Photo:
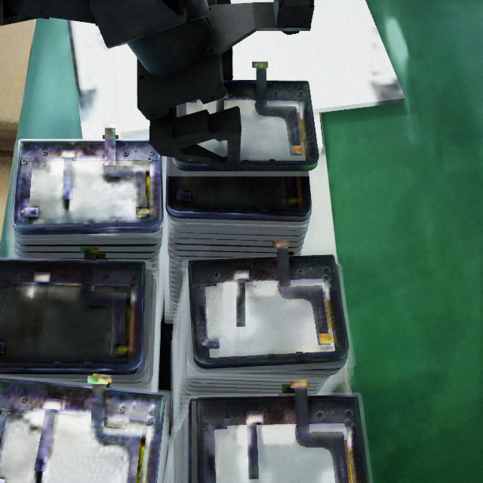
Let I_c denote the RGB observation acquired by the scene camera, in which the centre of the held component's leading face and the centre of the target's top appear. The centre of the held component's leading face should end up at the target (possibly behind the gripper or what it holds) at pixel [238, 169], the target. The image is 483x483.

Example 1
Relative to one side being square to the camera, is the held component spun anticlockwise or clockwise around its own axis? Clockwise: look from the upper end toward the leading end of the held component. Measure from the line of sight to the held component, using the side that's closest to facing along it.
anticlockwise
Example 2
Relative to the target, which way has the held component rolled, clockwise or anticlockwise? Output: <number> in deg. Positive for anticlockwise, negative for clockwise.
2
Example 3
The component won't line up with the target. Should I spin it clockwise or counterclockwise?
Spin it 2° clockwise.
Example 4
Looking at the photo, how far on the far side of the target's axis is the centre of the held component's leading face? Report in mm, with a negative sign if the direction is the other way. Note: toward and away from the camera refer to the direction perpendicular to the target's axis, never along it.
33.6
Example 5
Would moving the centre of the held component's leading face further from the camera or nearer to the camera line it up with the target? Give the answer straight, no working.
nearer
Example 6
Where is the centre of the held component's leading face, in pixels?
(243, 127)
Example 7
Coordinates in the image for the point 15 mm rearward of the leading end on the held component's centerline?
(244, 116)
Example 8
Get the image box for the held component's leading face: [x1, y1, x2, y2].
[164, 80, 325, 176]
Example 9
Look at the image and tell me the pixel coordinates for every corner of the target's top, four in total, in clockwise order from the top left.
(167, 124), (305, 130), (313, 217), (165, 212)
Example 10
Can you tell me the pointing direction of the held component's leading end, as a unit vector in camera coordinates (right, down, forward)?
[-0.09, 0.49, 0.87]
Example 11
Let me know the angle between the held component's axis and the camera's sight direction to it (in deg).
38
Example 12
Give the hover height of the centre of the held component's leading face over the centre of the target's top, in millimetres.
15.1
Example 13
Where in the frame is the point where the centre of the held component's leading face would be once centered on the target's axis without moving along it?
(240, 158)
